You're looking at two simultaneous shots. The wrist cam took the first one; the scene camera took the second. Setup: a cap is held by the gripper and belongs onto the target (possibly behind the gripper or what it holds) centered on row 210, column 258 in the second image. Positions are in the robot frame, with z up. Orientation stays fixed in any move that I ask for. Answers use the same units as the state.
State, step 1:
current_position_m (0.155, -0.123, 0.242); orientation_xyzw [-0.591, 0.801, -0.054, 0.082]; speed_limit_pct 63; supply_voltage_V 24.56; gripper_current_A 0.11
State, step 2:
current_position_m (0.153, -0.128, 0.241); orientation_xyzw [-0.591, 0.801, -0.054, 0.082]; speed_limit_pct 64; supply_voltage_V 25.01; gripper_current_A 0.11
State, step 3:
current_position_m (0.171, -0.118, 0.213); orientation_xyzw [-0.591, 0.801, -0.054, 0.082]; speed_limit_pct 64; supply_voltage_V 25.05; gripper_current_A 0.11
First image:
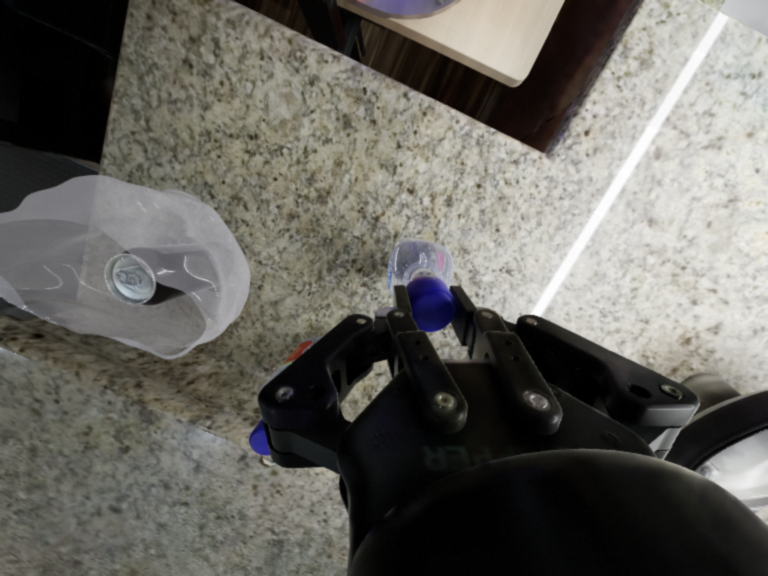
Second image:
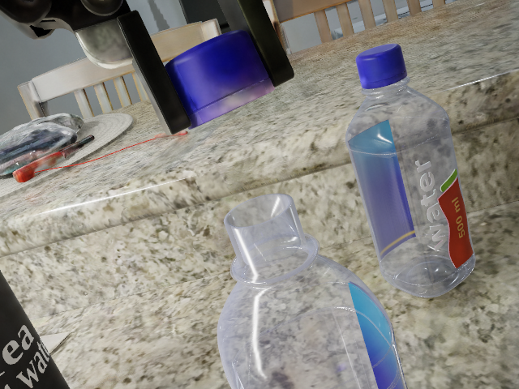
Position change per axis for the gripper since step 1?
(0.016, 0.005, -0.029)

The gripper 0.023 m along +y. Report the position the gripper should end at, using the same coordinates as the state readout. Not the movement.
(0.171, -0.095, 0.213)
